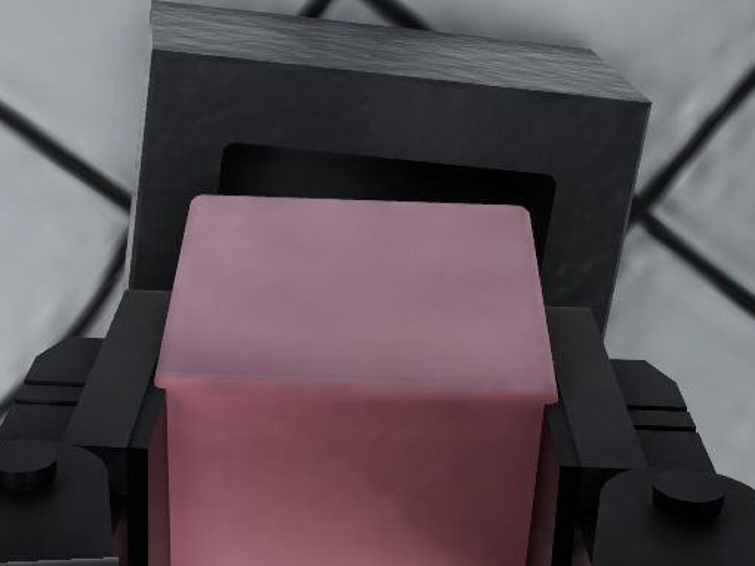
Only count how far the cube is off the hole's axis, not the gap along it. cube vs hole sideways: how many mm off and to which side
2.2 mm, left

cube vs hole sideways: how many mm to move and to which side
2.2 mm, right

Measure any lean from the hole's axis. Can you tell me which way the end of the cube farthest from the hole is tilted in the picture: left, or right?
Left

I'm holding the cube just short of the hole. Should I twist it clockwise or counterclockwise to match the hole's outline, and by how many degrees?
Clockwise, 7 degrees.

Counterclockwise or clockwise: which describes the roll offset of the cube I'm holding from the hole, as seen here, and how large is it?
Counterclockwise, 7°.

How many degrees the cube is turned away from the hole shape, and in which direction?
7° counterclockwise

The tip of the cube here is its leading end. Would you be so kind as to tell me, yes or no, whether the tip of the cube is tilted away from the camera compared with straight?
No

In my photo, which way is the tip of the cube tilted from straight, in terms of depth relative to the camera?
Toward the camera

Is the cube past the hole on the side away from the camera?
No

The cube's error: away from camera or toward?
Toward the camera.
